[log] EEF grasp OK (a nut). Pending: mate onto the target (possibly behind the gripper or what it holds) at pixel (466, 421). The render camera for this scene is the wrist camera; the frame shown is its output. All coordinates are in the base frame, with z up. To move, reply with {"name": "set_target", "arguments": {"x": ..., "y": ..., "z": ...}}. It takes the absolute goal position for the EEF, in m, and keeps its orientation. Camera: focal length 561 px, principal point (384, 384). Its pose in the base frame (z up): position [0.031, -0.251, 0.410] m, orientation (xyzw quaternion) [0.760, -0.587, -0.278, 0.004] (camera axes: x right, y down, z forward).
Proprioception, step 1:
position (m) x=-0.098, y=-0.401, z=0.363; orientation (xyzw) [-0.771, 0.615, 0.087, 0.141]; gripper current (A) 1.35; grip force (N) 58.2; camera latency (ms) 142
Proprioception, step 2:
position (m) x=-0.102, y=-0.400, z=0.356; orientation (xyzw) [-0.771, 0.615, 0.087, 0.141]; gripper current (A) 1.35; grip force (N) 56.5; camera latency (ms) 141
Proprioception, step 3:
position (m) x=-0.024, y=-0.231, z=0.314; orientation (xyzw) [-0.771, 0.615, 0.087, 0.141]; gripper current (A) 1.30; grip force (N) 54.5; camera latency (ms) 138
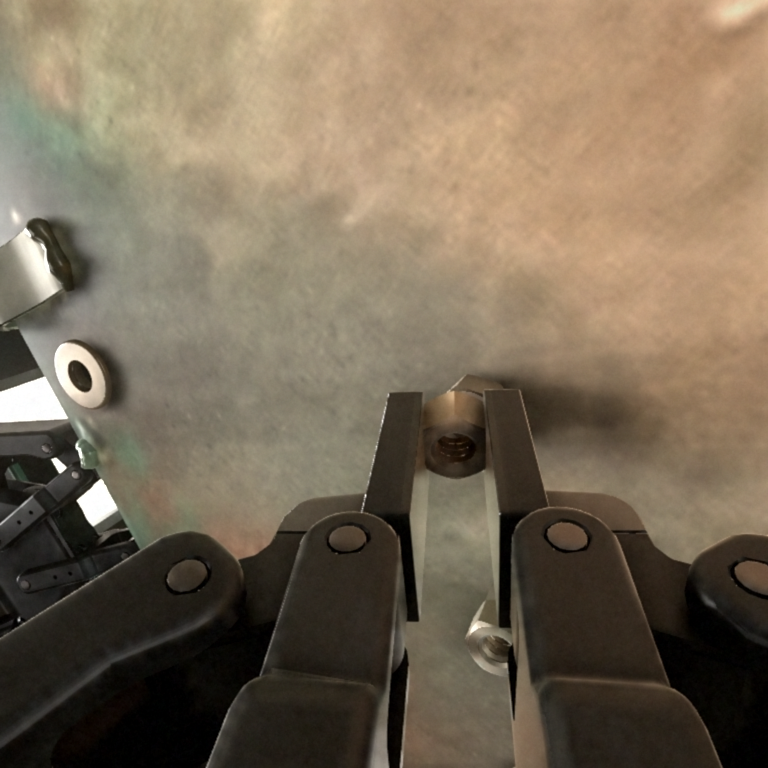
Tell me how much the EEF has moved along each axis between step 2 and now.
x=0.078, y=0.169, z=-0.042
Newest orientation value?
[-0.771, 0.615, 0.087, 0.141]
